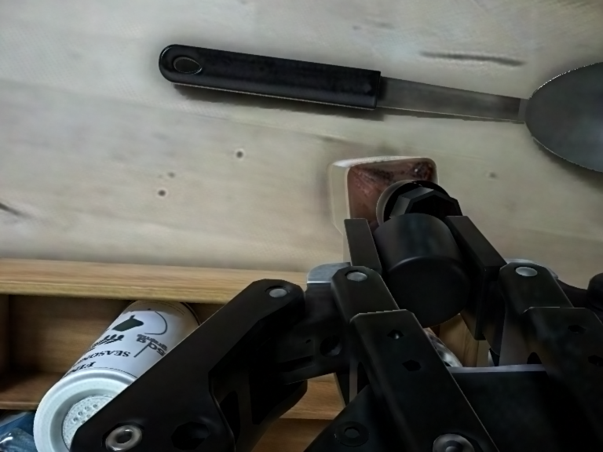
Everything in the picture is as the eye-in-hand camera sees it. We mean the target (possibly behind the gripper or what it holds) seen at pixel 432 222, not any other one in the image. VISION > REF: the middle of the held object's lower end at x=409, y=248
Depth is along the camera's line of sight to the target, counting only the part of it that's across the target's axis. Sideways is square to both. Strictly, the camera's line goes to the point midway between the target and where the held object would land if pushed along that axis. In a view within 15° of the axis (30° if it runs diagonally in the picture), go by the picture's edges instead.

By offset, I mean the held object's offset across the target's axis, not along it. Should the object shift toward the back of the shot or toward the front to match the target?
Toward the back
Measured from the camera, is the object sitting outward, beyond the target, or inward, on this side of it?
Inward
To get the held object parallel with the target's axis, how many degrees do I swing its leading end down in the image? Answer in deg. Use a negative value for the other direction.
25
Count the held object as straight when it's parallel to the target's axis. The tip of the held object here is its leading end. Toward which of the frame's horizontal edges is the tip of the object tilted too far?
Toward the top edge
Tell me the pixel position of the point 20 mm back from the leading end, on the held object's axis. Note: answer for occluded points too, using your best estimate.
x=423, y=295
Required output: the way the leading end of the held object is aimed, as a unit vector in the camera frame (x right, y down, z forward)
[-0.03, -0.59, 0.81]
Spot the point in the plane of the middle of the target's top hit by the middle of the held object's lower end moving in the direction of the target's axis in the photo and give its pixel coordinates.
x=397, y=240
